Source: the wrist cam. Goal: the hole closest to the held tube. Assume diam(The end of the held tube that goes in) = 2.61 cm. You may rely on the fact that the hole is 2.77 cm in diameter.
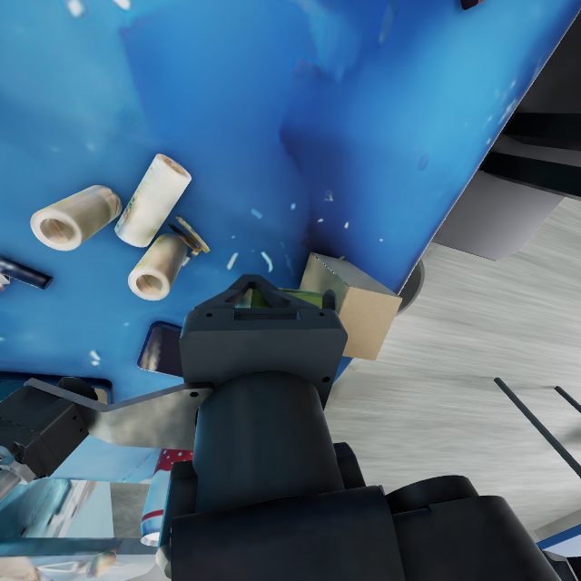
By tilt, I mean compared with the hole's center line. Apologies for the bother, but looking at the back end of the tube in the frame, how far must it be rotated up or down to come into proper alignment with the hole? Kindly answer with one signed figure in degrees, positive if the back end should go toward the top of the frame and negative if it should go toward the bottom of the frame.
+5°
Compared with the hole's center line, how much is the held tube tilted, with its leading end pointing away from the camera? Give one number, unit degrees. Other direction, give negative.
-13
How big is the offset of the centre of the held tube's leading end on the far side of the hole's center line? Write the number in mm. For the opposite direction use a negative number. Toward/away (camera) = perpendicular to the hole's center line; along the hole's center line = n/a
6.9
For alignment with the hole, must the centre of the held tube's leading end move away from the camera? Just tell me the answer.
no
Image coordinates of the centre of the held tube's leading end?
[318, 309]
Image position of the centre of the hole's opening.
[326, 310]
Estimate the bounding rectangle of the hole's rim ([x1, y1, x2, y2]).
[318, 292, 334, 329]
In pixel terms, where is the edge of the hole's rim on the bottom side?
[322, 329]
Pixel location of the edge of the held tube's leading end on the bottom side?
[317, 326]
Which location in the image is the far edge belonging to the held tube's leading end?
[316, 308]
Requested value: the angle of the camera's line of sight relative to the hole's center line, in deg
66
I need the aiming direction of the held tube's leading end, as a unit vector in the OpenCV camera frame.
[0.99, 0.10, 0.05]
